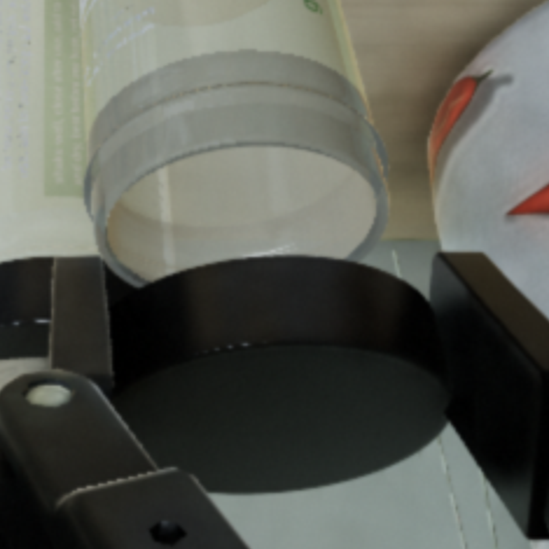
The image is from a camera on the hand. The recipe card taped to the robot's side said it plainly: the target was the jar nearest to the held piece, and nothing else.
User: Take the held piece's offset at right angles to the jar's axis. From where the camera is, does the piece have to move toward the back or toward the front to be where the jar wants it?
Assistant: front
